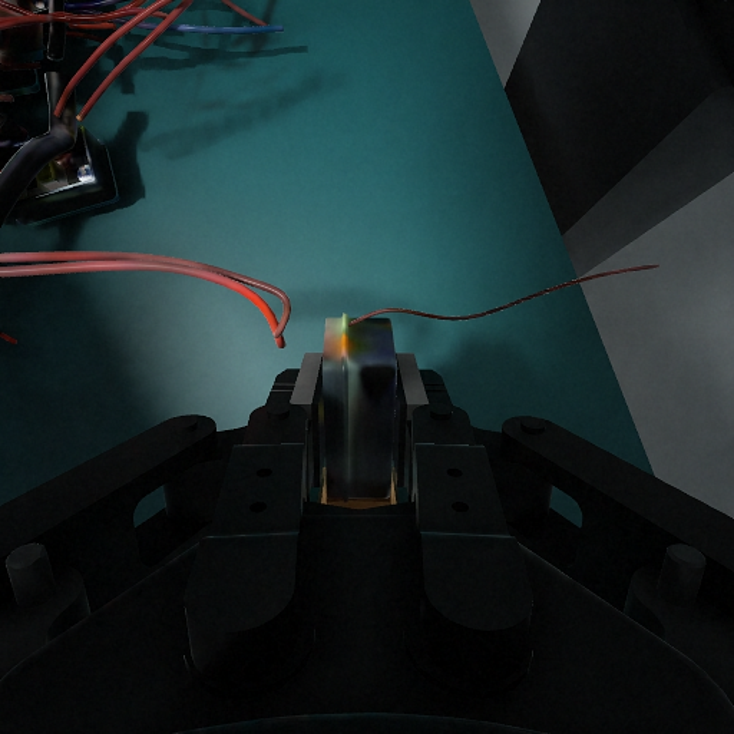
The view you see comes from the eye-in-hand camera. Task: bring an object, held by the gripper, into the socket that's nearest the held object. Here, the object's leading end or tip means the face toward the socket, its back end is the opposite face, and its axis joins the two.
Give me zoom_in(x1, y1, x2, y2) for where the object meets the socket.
zoom_in(160, 170, 530, 540)
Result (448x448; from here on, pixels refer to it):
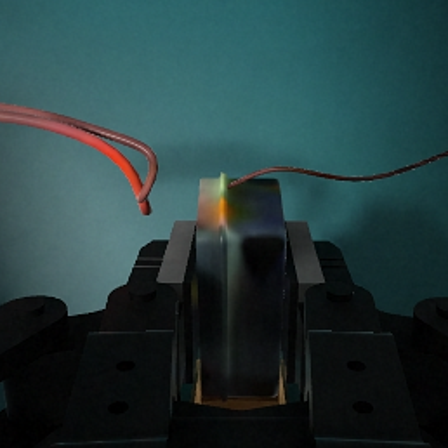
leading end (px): (238, 366)
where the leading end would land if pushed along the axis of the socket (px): (238, 386)
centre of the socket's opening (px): (239, 385)
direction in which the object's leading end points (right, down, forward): [-0.01, 0.83, 0.55]
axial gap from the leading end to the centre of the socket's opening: 5 mm
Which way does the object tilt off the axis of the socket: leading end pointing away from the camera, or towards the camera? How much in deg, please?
away, 19.0°
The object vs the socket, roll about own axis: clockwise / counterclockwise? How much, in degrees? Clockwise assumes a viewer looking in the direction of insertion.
counterclockwise, 0.6°
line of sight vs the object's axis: 45.7°
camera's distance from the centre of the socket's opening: 17.0 cm
